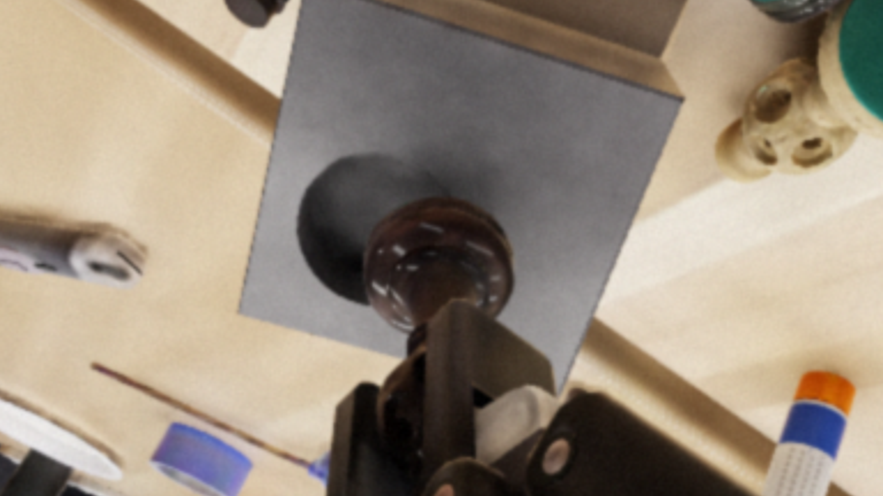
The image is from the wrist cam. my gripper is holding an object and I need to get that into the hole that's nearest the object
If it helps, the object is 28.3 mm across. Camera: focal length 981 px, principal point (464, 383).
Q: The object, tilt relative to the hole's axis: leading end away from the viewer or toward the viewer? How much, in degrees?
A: 9° toward
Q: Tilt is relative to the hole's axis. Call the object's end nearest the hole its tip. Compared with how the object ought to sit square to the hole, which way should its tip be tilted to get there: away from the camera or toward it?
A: Away from the camera
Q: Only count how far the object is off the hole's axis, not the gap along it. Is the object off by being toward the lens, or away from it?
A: Toward the lens, 3 mm.
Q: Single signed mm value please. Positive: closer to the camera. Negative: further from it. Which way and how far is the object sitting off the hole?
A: 3
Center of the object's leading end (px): (438, 258)
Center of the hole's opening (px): (378, 233)
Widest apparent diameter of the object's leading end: 149 px
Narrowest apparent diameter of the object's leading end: 125 px
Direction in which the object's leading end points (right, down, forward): [-0.04, -0.65, 0.76]
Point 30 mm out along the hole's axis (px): (360, 298)
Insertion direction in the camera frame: [0.03, -0.51, 0.86]
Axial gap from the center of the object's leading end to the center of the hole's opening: 13 mm
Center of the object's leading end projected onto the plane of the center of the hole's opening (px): (441, 233)
